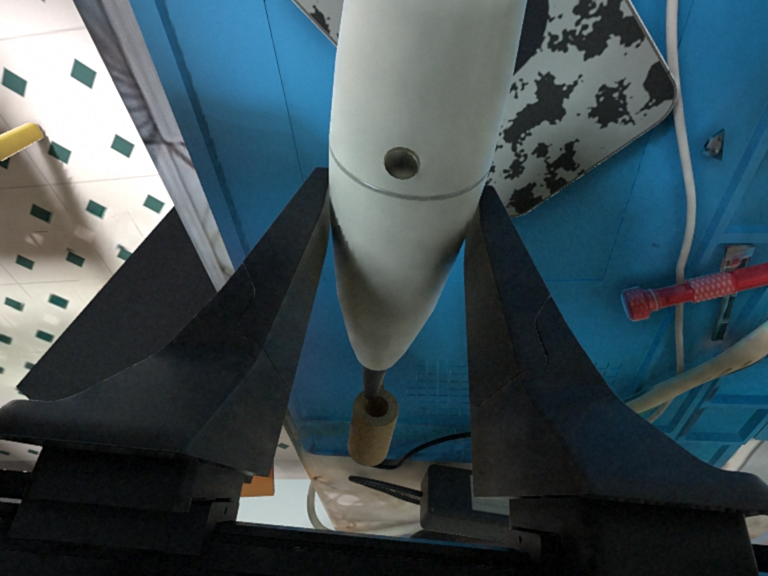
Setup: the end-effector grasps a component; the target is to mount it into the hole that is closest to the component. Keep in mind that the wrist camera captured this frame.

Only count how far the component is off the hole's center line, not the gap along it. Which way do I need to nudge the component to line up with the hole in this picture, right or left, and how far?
Right, 4 mm

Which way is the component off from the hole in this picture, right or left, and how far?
Left, 4 mm

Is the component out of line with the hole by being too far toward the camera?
No

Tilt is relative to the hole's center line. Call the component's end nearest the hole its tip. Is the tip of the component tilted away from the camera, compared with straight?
Yes

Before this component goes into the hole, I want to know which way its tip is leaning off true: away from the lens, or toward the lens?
Away from the lens
